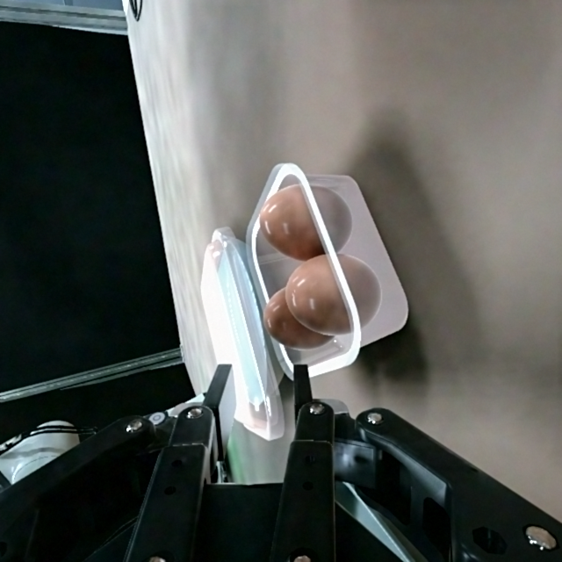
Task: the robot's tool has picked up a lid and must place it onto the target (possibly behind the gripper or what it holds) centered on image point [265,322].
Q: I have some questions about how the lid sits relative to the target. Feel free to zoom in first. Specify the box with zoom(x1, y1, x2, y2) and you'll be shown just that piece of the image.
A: zoom(70, 170, 360, 460)
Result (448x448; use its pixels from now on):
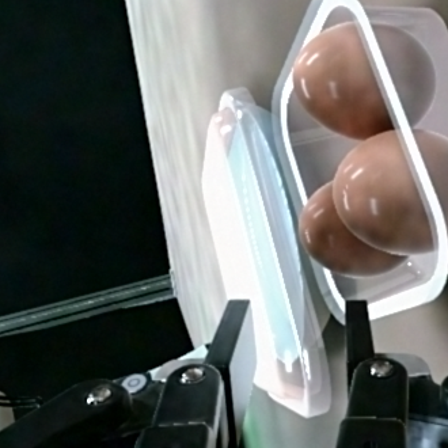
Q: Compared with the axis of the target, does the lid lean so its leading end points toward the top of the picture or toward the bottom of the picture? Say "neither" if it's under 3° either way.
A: neither
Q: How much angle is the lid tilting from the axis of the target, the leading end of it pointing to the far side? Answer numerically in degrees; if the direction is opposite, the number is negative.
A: -4
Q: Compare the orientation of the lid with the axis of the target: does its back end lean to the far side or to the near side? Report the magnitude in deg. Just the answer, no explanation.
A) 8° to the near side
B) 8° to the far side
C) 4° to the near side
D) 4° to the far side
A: D
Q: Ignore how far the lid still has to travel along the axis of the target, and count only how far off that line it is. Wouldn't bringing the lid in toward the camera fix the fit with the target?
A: Yes
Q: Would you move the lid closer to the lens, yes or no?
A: Yes
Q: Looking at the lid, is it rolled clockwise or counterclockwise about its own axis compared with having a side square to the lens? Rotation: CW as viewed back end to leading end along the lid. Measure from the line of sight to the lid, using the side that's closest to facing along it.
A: Counterclockwise
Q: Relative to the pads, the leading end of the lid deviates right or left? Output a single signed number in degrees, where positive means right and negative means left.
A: +68
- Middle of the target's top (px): (302, 235)
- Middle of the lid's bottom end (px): (264, 255)
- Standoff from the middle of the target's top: 15 mm
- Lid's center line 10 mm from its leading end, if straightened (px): (238, 262)
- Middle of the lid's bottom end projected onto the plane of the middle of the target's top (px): (302, 245)
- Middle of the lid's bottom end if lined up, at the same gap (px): (264, 245)
